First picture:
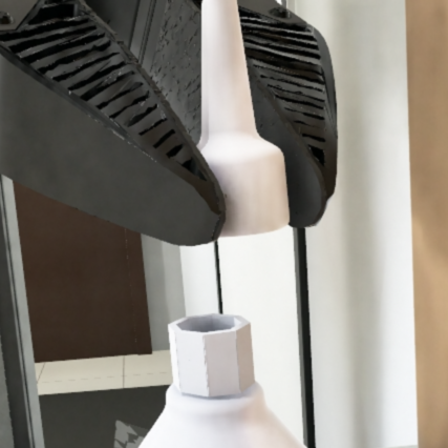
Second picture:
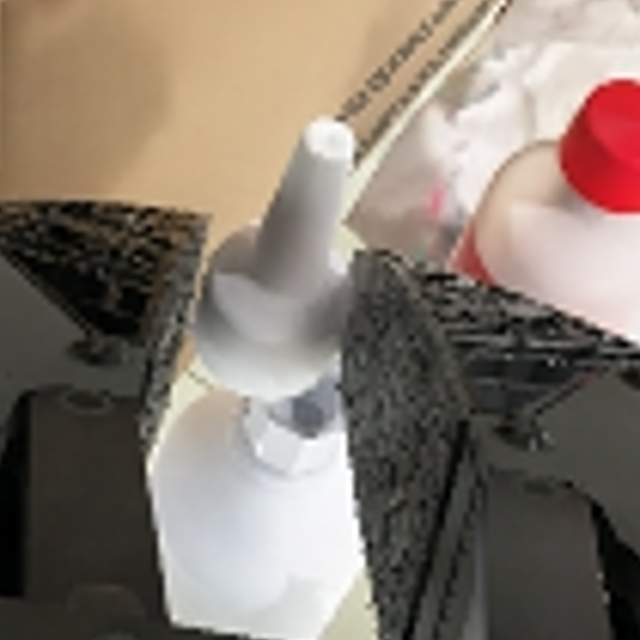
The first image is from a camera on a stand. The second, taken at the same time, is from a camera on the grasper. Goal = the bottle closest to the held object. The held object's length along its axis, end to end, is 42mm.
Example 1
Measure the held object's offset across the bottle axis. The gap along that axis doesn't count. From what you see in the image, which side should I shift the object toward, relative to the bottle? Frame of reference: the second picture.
The right

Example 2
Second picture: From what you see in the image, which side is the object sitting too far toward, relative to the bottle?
The left

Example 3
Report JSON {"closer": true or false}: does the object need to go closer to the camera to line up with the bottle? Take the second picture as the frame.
{"closer": false}

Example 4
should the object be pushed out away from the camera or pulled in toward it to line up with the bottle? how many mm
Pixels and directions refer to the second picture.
pushed out away from the camera, 3.9 mm

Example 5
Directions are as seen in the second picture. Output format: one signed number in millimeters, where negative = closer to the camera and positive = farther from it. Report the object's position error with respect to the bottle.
-3.9
